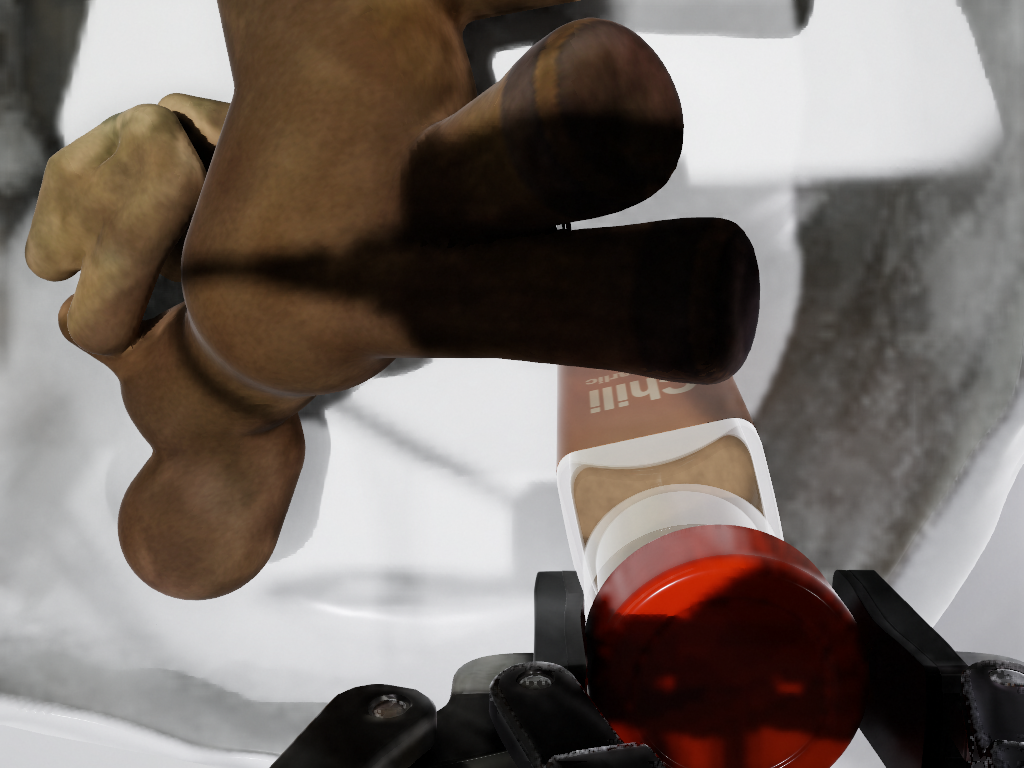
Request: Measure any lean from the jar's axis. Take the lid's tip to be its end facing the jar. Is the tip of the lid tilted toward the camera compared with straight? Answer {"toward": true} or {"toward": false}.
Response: {"toward": false}
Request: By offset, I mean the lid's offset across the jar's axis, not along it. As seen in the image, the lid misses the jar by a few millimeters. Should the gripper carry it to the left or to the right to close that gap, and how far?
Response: To the left, 2.5 mm
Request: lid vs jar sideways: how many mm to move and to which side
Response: 2.5 mm, left
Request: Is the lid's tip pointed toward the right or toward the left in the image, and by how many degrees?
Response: Toward the left, 5°
